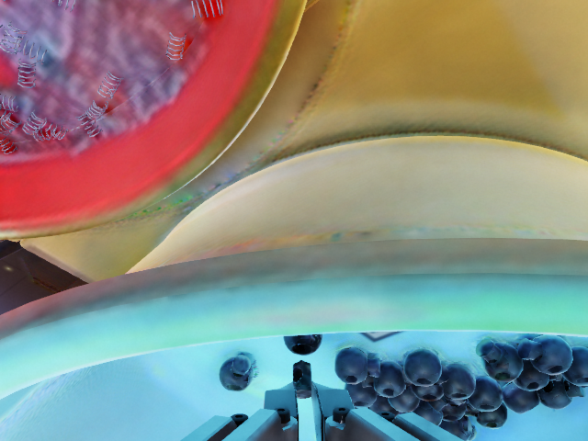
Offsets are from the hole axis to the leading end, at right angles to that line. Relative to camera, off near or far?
Far
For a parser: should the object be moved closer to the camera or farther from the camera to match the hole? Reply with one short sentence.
It should be moved closer to the camera.
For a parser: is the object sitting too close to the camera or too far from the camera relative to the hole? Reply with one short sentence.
It is too far from the camera.
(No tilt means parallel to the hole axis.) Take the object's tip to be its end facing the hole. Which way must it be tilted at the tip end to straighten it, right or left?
right
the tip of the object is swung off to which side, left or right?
left
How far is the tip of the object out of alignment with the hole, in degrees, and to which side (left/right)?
5 degrees, left
